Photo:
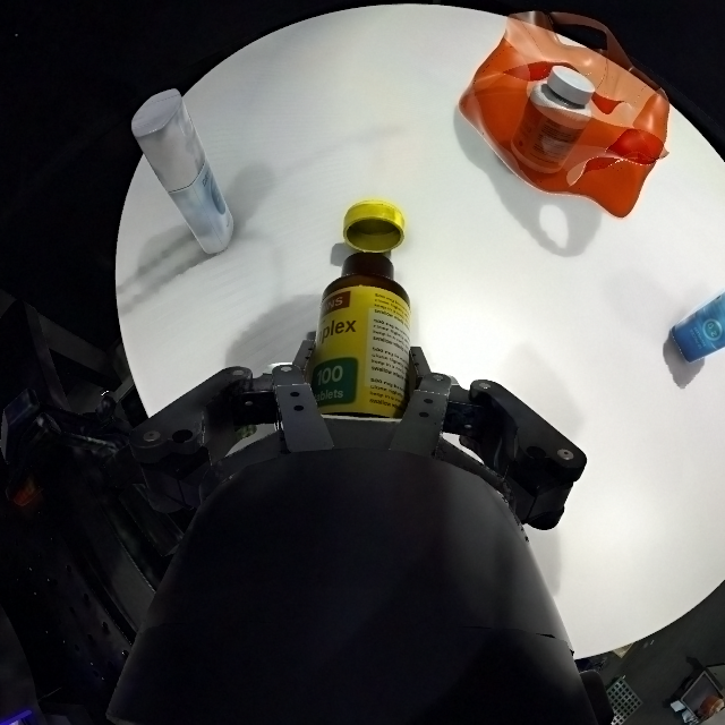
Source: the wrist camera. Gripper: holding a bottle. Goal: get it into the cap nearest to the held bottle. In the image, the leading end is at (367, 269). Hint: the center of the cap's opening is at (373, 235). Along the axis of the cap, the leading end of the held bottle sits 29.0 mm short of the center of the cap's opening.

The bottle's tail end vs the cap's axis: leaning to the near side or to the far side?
Near side
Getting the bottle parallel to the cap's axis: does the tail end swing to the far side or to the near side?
Far side
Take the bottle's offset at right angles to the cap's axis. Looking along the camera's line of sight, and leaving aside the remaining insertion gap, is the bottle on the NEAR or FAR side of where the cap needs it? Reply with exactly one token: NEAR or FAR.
NEAR
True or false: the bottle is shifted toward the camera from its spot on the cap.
True
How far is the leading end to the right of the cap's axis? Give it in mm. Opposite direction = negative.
-2.2
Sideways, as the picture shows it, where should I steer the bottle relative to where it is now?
Further right
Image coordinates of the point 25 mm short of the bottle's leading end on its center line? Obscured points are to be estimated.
(365, 303)
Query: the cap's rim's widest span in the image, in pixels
54 px
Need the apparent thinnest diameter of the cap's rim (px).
31 px
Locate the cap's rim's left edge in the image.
(345, 234)
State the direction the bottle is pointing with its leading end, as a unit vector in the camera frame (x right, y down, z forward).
[0.06, -0.89, 0.46]
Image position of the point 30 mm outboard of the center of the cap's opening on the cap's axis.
(371, 275)
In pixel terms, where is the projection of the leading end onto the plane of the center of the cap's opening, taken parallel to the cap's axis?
(370, 231)
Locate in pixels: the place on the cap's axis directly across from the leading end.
(371, 273)
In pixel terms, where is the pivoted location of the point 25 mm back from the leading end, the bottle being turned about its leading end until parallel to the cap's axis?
(365, 307)
